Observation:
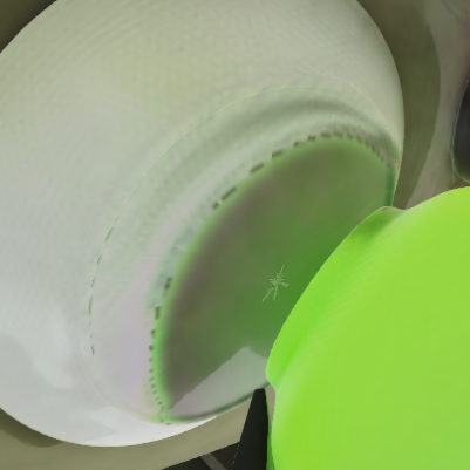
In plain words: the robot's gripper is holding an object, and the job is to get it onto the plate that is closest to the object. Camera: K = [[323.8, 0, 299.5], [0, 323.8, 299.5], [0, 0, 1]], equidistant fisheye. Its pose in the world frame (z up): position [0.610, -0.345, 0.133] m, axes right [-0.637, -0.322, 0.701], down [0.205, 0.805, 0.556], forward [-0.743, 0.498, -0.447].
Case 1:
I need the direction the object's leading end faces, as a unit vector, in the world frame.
[0.18, -0.08, -0.98]
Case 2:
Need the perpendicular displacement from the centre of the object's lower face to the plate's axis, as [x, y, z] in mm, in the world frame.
[20.0, -1.7, 0.0]
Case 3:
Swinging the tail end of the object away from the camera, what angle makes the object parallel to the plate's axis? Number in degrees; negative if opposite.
-11
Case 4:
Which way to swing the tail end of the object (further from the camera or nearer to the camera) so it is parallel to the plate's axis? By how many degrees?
Nearer, 11 degrees
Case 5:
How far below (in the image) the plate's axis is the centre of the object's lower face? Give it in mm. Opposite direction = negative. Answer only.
-9.0
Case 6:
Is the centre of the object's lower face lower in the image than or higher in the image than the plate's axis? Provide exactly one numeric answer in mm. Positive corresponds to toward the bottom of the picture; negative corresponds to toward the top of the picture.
-9.0
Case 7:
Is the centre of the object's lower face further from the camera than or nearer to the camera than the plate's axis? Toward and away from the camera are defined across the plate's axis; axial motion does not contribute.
Further
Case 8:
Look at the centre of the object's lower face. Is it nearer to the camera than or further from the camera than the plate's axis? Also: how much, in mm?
Further, 18.0 mm
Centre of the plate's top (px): (282, 285)
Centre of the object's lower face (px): (334, 296)
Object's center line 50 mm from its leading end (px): (433, 369)
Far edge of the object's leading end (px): (344, 308)
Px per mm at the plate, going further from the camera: 1.4
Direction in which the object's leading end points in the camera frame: [-0.78, -0.57, 0.27]
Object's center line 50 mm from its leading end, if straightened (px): (434, 372)
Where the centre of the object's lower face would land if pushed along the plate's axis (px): (312, 280)
